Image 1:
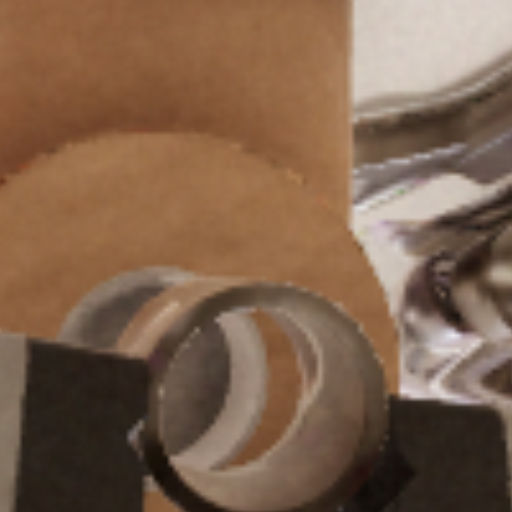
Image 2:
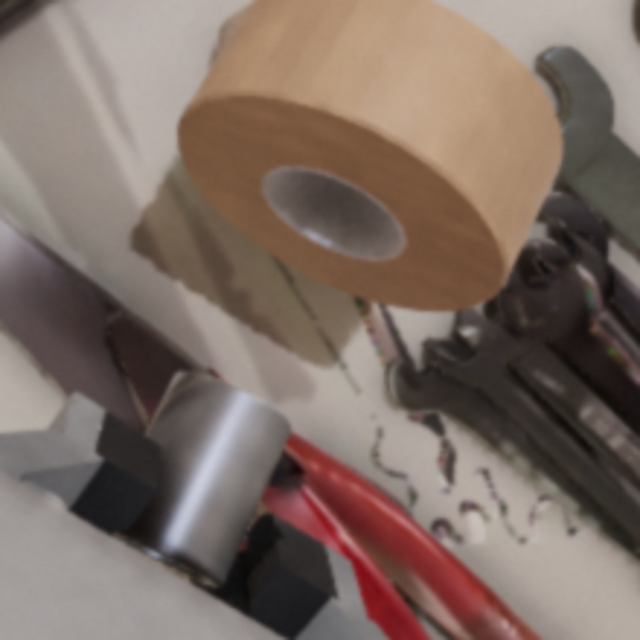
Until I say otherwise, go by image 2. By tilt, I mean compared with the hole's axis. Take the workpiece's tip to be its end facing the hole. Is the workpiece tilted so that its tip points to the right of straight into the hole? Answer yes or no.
no

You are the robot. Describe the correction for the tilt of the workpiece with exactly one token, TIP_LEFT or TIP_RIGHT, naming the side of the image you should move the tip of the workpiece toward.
TIP_RIGHT

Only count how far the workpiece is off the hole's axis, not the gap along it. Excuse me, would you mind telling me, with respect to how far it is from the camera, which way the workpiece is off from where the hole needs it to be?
Too far from the camera

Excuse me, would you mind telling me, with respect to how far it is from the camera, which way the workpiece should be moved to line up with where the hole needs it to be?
Nearer the camera

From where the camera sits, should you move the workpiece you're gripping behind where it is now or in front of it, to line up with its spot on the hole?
In front
